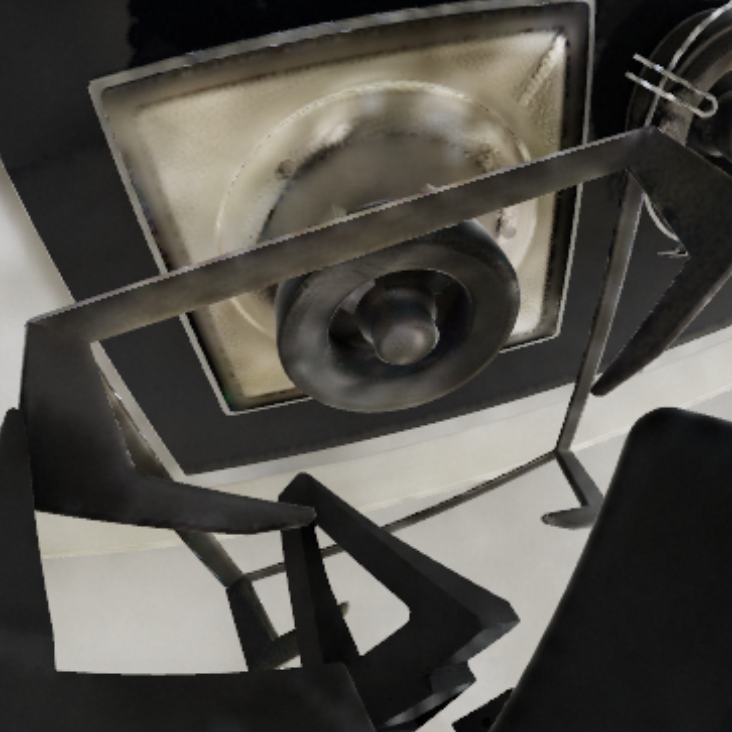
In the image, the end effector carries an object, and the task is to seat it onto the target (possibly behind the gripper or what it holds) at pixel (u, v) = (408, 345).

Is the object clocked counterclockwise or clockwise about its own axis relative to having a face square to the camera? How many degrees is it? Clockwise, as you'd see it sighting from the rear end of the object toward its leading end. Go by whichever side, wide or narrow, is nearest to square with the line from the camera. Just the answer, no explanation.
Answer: Clockwise, 14 deg
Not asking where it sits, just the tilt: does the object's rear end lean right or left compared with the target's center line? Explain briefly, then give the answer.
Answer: Leading end at (403, 420)
50 mm back along its center line: (455, 517)
If it were straight, that would be at (434, 523)
The difference has a component of 21.8 px right
At about 2.67 px/mm, that's 21.8 / 2.67 = 8.2 mm
Its rear end leans asin(8.2 / 50) = 9° that way, so its leading end points left
Final answer: Right
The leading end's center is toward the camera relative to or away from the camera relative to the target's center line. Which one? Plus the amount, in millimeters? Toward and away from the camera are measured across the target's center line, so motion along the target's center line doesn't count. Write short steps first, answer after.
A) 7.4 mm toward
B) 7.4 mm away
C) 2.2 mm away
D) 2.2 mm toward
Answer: Leading end at (403, 420), target at (408, 345)
Gap along the axis ≈ 45.8 mm
Pushed straight on, it lands at (379, 344)
Its miss has a component of 10.1 px toward the camera
Scale that way ≈ 1.36 px/mm
Offset = 10.1 / 1.36 = 7.4 mm
Final answer: A
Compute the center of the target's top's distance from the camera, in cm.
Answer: 28.1 cm
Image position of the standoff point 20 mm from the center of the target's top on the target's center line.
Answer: (419, 375)
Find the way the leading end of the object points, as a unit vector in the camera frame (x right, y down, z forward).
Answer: [-0.31, -0.57, 0.76]
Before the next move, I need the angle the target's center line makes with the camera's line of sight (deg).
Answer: 49 deg
